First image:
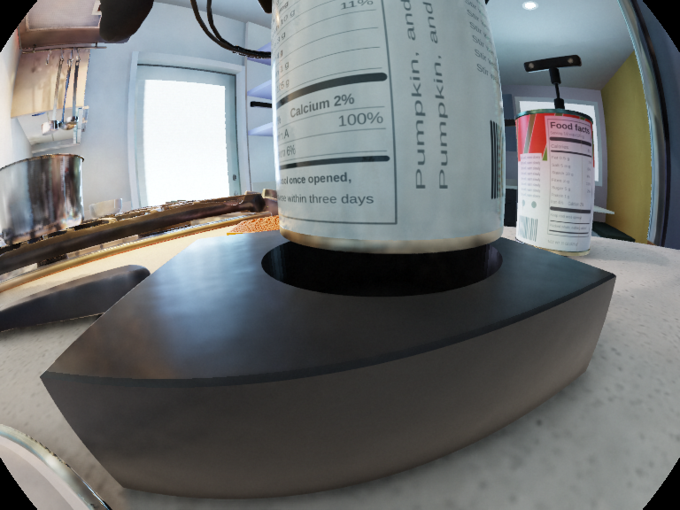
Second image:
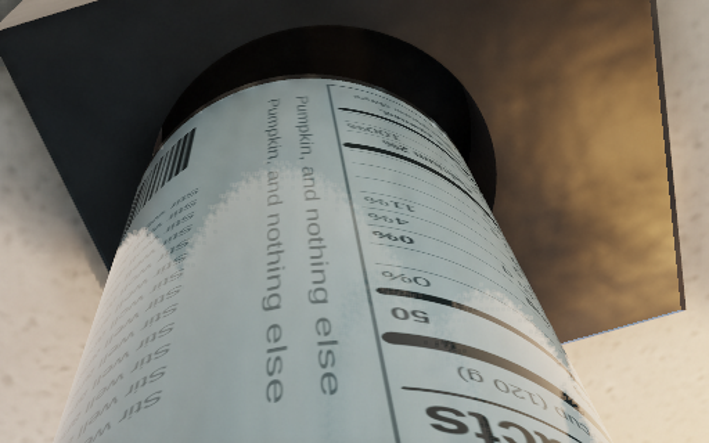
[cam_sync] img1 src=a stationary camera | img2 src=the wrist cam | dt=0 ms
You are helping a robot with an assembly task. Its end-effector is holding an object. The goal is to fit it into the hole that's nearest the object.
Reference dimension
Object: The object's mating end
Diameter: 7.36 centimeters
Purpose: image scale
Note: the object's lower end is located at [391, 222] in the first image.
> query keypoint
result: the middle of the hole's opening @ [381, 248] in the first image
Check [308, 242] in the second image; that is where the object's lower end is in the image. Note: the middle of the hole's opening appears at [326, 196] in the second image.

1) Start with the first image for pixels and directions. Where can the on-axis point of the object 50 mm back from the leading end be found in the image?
[385, 76]

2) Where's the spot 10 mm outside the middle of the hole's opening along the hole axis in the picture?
[381, 216]

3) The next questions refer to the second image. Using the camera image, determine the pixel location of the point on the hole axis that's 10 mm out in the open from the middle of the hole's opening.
[329, 218]

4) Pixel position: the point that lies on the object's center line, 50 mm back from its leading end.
[321, 390]

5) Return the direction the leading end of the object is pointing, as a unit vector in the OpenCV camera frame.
[-0.09, -0.45, 0.89]

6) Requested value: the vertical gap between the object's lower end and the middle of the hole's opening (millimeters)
6.7 mm

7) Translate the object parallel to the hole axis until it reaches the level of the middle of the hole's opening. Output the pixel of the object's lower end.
[307, 227]

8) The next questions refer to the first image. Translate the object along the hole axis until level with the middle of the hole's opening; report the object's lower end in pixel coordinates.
[391, 242]

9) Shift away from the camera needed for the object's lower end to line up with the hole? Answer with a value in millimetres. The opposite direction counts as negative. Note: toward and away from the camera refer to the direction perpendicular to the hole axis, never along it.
-7.7

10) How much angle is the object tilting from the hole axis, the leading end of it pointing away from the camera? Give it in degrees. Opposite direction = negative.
1

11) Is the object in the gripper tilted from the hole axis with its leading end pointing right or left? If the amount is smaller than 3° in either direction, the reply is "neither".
neither

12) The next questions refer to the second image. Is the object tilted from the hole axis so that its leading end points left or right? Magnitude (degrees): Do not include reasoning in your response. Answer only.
0°

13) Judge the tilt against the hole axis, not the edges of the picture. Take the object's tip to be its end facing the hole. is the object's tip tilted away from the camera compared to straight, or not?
yes

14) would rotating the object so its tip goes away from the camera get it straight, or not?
no
